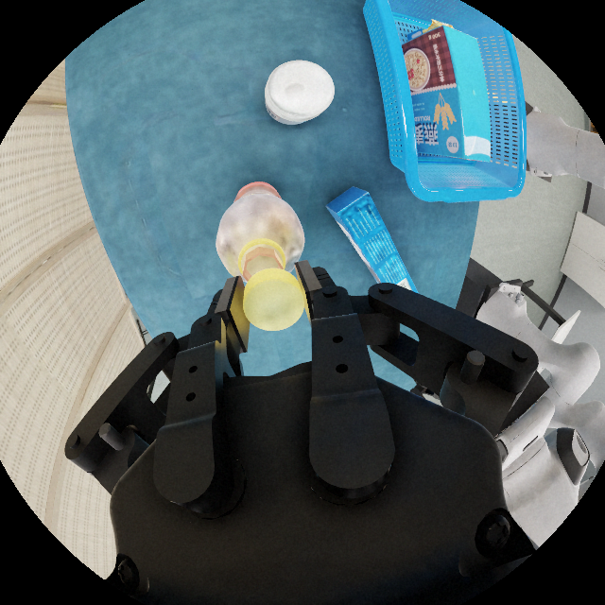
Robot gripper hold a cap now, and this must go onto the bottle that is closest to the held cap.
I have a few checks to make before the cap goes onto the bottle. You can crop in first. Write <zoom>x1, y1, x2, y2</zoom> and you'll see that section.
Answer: <zoom>210, 240, 310, 340</zoom>
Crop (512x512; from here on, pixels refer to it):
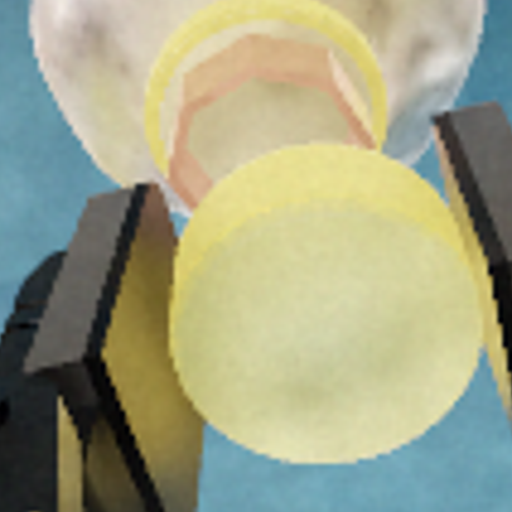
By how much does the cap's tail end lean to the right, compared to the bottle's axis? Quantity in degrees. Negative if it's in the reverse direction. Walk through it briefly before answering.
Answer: Leading end at (320, 271)
10 mm back along its center line: (326, 323)
If it were straight, that would be at (328, 328)
The difference has a component of 1.8 px to the left
At about 10.58 px/mm, that's 1.8 / 10.58 = 0.2 mm
Its tail end leans asin(0.2 / 10) = 1° that way, so its leading end points to the right
Final answer: -1
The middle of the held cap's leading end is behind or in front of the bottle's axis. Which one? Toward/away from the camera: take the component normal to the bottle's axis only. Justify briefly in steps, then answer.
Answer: Leading end at (320, 271), bottle at (270, 161)
Gap along the axis ≈ 19.1 mm
Pushed straight on, it lands at (306, 182)
Its miss has a component of 24.9 px away from the viewer
Scale that way ≈ 7.74 px/mm
Offset = 24.9 / 7.74 = 3.2 mm
Final answer: behind
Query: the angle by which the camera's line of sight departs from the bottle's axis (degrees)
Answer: 27 degrees
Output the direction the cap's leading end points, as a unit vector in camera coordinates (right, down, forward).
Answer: [-0.17, -0.52, 0.84]
